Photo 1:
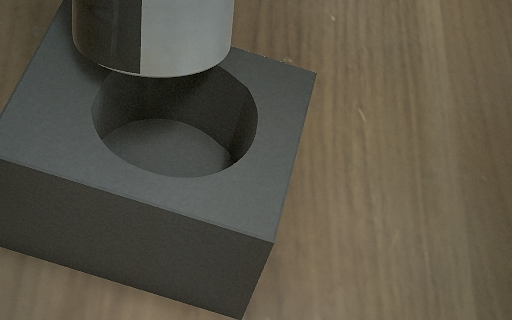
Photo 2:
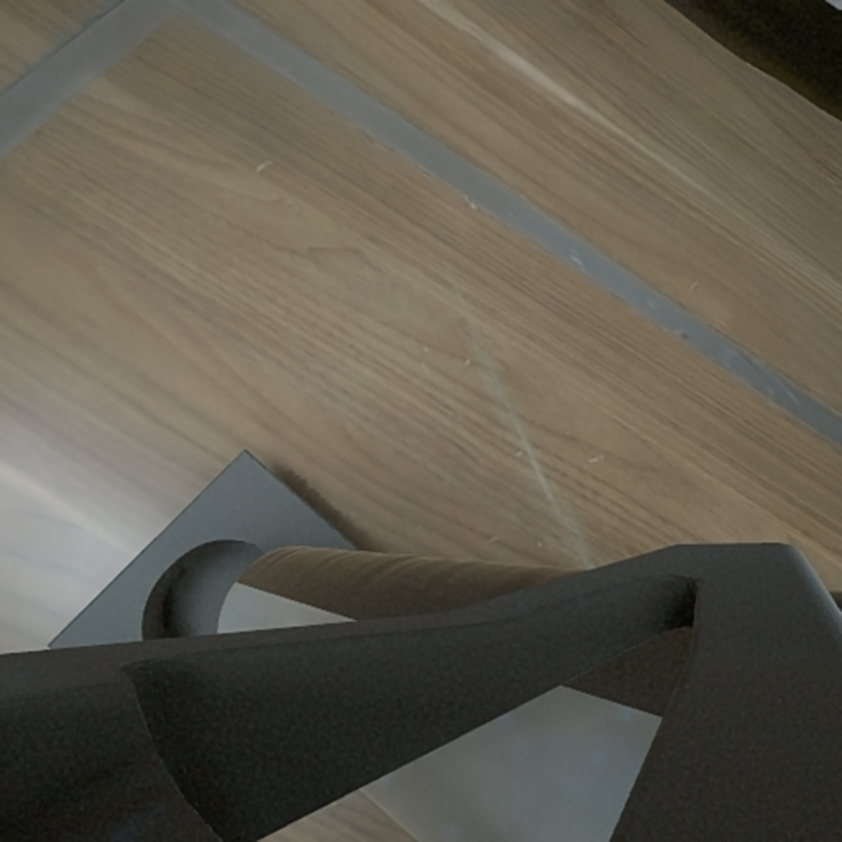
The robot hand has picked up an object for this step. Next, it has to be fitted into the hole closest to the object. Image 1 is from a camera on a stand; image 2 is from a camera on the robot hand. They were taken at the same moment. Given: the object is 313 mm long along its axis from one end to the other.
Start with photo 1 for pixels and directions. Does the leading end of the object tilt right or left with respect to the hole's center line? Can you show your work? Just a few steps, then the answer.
Leading end at (152, 42)
10 mm back along its center line: (153, 11)
If it were straight, that would be at (156, 18)
The difference has a component of 4.4 px left
At about 3.49 px/mm, that's 4.4 / 3.49 = 1.3 mm
Its rear end leans asin(1.3 / 10) = 7° that way, so its leading end points right
Answer: right

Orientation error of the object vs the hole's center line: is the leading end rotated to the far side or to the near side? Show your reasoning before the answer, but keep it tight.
If it were straight, the object would be seen about 45° from end-on
It's seen about 63° from end-on
Its rear end leans 63 - 45 = 18° to the far side, so its leading end points to the near side
Answer: near side

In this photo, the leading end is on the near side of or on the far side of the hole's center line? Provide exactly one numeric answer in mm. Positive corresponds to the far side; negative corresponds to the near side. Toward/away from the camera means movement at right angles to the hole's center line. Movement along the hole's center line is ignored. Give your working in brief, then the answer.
Leading end at (152, 42), hole at (177, 111)
Gap along the axis ≈ 7.0 mm
Pushed straight in, it lands at (149, 58)
Its miss has a component of 46.7 px to the far side
Scale that way ≈ 2.5 px/mm
Offset = 46.7 / 2.5 = 18.7 mm
Answer: 18.7

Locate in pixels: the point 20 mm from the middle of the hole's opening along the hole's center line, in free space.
(187, 65)

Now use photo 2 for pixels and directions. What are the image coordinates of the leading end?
(289, 619)

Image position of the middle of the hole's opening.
(221, 617)

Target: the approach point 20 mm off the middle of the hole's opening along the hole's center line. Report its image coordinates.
(214, 623)

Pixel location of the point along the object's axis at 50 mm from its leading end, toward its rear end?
(359, 647)

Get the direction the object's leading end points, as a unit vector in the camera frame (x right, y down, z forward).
[-0.55, 0.16, 0.82]

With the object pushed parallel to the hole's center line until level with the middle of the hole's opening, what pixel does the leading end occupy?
(288, 616)

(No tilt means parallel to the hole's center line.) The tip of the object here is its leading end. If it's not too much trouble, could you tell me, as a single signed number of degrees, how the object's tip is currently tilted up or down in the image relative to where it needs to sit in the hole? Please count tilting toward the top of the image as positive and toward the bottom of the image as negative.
+3°

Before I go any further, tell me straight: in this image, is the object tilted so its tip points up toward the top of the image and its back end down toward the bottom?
Yes
